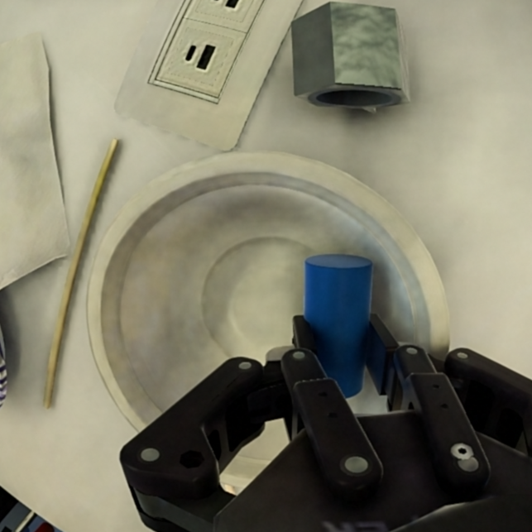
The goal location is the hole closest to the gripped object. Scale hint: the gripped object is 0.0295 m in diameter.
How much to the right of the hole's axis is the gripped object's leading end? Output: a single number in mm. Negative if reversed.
-6.7
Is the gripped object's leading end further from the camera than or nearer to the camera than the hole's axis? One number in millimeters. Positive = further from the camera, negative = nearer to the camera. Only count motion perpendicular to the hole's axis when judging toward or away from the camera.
+2.0
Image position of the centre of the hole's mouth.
(354,98)
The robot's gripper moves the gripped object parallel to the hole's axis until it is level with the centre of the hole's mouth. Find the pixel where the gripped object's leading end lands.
(337,99)
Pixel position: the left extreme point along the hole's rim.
(316,98)
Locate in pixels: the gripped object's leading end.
(338,260)
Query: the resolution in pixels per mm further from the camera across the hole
0.5
